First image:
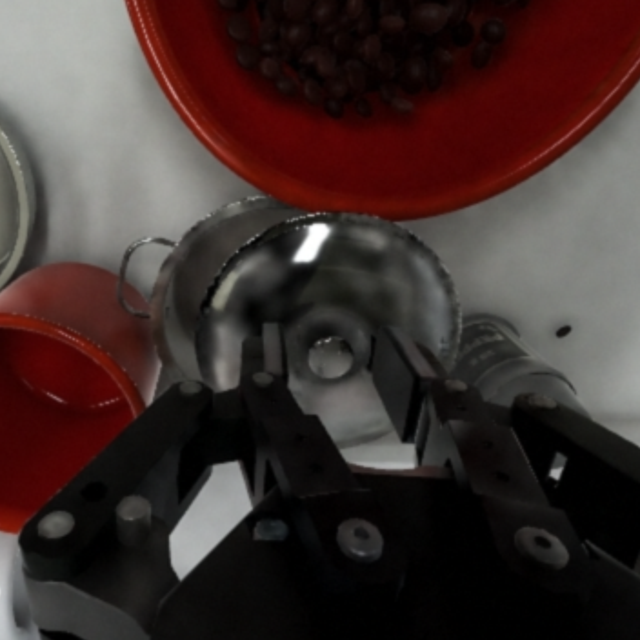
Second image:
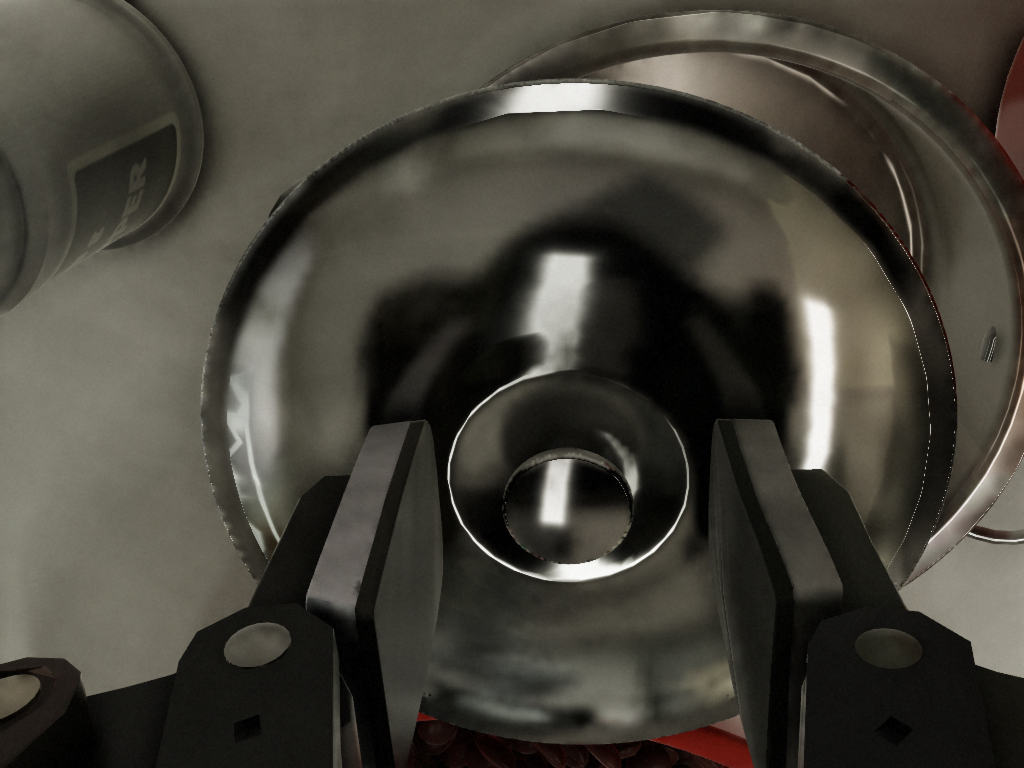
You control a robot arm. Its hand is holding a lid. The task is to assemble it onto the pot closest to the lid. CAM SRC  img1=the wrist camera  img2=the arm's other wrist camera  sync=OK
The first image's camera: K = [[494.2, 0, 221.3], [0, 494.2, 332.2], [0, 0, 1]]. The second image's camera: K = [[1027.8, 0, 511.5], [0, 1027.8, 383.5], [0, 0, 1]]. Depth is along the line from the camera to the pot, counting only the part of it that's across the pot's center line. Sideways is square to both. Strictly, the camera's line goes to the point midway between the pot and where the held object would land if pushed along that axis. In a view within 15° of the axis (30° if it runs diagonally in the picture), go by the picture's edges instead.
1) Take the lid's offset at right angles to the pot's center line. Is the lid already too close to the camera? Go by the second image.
No
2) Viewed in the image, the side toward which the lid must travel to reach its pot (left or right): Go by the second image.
Right
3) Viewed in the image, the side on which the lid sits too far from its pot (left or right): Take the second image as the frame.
Left
